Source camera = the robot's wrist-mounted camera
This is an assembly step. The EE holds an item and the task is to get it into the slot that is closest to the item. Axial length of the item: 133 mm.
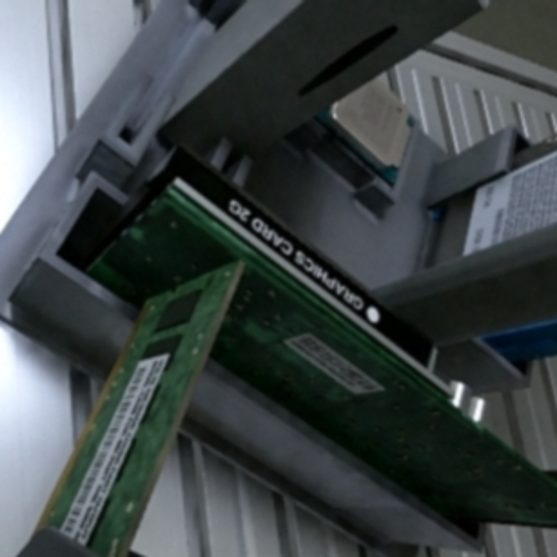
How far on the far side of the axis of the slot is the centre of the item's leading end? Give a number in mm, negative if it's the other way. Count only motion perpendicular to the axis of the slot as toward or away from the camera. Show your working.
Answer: Leading end at [190, 284], slot at [342, 63]
Gap along the axis ≈ 92.0 mm
Pushed straight in, it lands at [309, 30]
Its miss has a component of 21.6 px closer to the camera
Scale that way ≈ 3.6 px/mm
Offset = 21.6 / 3.6 = 6.0 mm
Answer: -6.0
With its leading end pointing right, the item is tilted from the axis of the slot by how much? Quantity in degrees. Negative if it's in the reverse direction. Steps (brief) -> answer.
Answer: Leading end at [190, 284]
50 mm back along its center line: [89, 504]
If it were straight, that would be at [86, 504]
The difference has a component of 3.4 px right
At about 5.72 px/mm, that's 3.4 / 5.72 = 0.6 mm
Its rear end leans asin(0.6 / 50) = 1° that way, so its leading end points left
Answer: -1
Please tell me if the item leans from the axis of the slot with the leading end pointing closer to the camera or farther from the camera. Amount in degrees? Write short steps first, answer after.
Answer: If it were straight, the item would be seen about 58° from end-on
It's seen about 56° from end-on
Its rear end leans 58 - 56 = 2° closer to the camera, so its leading end points farther from the camera
Answer: farther, 2°
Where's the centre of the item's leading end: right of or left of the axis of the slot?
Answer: left
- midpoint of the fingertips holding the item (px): [57, 550]
